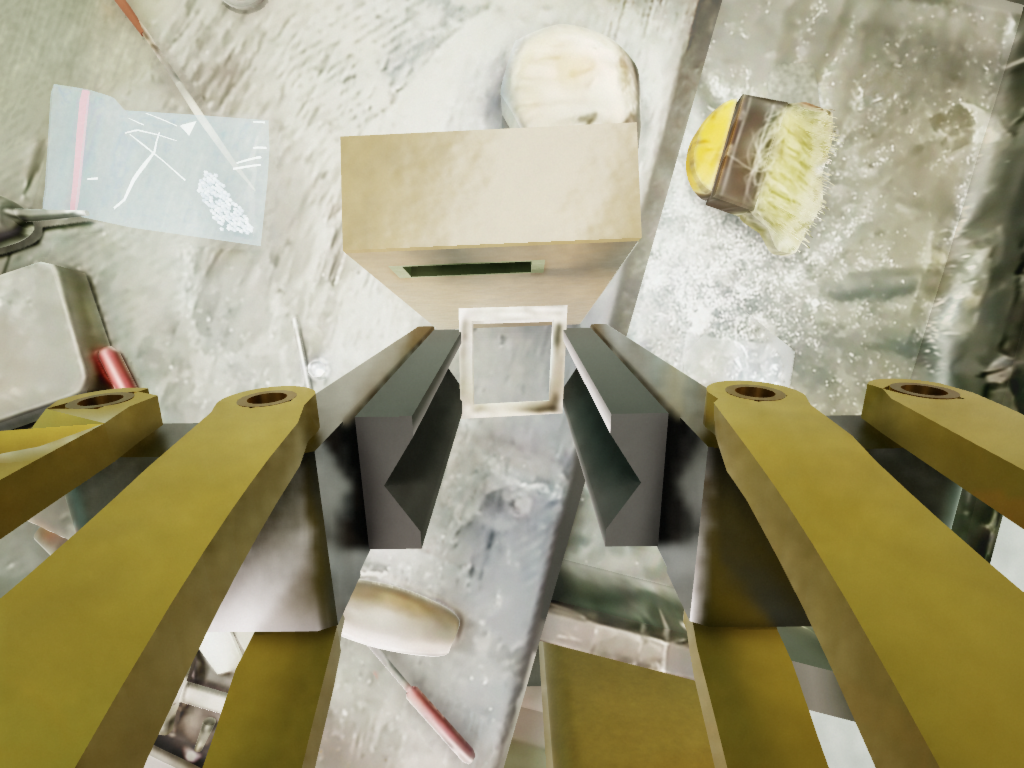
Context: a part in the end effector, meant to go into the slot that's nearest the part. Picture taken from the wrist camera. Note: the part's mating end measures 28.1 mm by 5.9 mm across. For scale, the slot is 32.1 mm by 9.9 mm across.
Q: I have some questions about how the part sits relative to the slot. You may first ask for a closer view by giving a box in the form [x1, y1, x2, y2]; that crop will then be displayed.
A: [370, 150, 690, 470]
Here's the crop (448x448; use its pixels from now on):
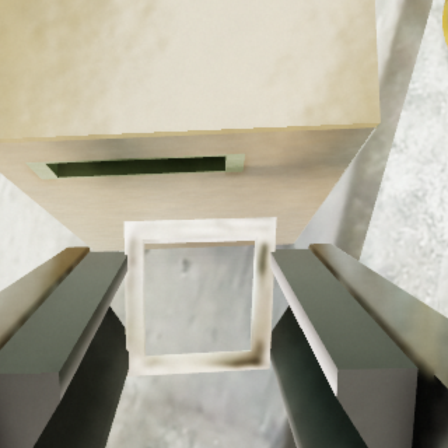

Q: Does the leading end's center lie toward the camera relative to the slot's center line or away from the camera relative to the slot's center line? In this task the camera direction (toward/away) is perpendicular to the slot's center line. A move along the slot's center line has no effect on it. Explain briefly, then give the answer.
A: Leading end at x=200, y=222, slot at x=138, y=167
Gap along the axis ≈ 9.9 mm
Pushed straight in, it lands at x=198, y=169
Its miss has a component of 3.6 px away from the camera
Scale that way ≈ 1.45 px/mm
Offset = 3.6 / 1.45 = 2.5 mm
Final answer: away

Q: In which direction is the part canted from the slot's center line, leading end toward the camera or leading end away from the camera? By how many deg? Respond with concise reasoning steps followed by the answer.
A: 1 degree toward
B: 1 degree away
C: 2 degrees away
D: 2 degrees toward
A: If it were straight, the part would be seen about 79° from end-on
It's seen about 81° from end-on
Its back end leans 81 - 79 = 2° away from the camera, so its leading end points toward the camera
Final answer: D

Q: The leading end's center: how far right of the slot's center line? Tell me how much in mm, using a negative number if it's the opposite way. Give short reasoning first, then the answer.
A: Leading end at x=200, y=222, slot at x=138, y=167
Gap along the axis ≈ 9.9 mm
Pushed straight in, it lands at x=198, y=169
Its miss has a component of 59.7 px right
Scale that way ≈ 5.39 px/mm
Offset = 59.7 / 5.39 = 11.1 mm
Final answer: 11.1

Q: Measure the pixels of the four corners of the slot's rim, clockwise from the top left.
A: x=44, y=163, x=226, y=155, x=225, y=170, x=57, y=177

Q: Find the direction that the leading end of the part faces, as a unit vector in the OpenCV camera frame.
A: [-0.03, -1.00, 0.00]
